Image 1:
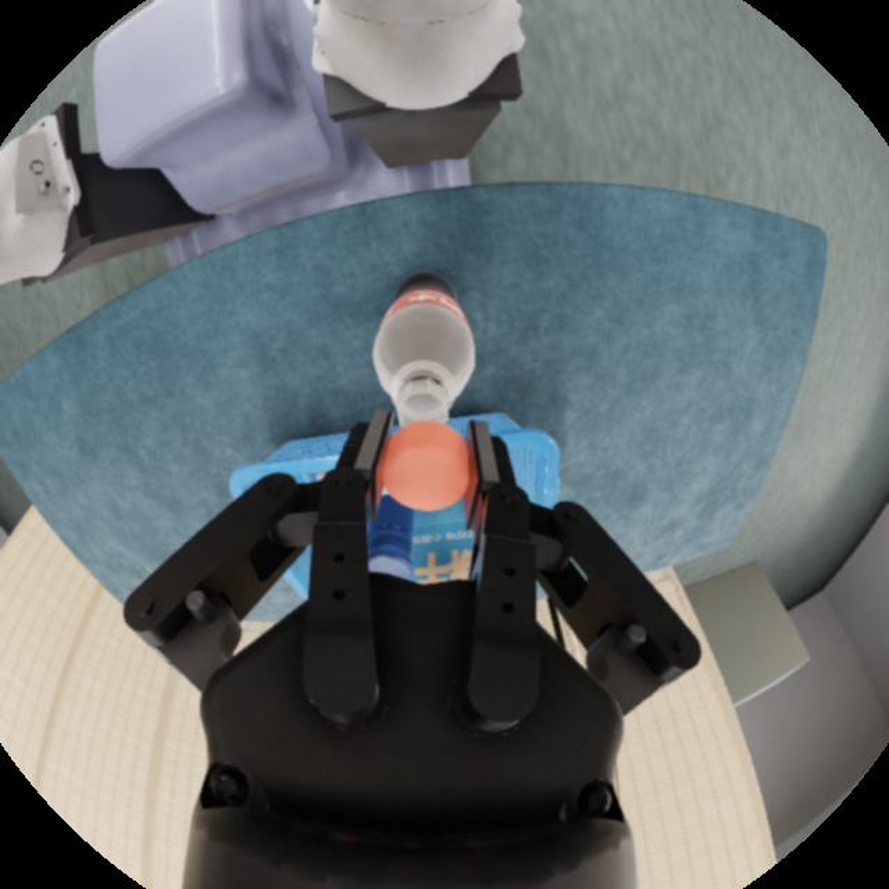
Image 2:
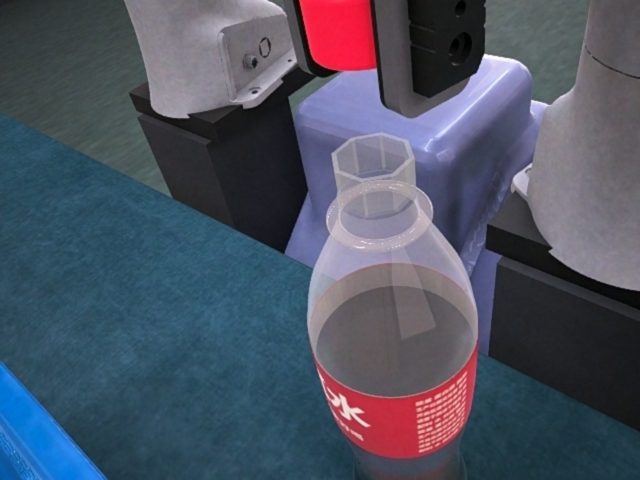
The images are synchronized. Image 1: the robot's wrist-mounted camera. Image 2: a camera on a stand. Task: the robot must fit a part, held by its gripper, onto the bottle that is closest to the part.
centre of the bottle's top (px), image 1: (422,413)
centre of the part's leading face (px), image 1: (427,452)
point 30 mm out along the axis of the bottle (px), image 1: (422,454)
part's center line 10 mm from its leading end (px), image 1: (426,469)
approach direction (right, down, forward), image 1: [-0.05, -0.58, 0.81]
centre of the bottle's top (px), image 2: (371,155)
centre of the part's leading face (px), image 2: (371,46)
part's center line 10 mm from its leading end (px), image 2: (365,4)
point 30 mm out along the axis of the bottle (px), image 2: (360,54)
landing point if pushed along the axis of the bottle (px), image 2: (381,154)
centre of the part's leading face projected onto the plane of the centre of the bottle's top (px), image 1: (427,409)

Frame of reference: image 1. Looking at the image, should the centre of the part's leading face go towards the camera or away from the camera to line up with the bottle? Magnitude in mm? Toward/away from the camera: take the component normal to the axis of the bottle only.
away, 2.0 mm

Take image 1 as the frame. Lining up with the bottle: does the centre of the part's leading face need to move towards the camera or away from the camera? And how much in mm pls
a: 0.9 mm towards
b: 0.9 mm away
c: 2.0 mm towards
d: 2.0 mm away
d

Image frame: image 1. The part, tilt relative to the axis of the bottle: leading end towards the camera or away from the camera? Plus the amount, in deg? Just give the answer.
0°

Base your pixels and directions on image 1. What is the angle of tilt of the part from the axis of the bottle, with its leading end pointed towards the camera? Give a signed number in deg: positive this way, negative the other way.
0

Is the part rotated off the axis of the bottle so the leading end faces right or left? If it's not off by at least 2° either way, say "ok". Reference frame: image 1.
right

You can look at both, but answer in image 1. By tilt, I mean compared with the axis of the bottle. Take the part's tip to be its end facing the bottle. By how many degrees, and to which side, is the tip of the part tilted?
4° to the right

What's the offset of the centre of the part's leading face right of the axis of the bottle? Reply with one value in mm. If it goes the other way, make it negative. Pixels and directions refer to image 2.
2.8

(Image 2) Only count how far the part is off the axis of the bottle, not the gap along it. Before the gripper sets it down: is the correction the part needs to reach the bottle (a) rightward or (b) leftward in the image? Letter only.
b
